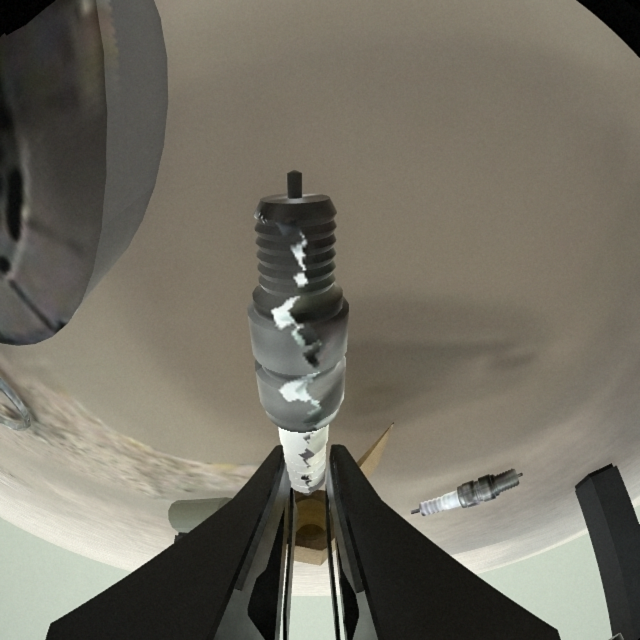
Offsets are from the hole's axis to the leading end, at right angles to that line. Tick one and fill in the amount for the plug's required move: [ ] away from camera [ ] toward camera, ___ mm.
Toward camera, 4.7 mm
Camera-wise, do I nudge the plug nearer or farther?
nearer
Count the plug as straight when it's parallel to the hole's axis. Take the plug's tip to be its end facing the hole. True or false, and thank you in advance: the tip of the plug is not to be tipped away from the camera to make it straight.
False
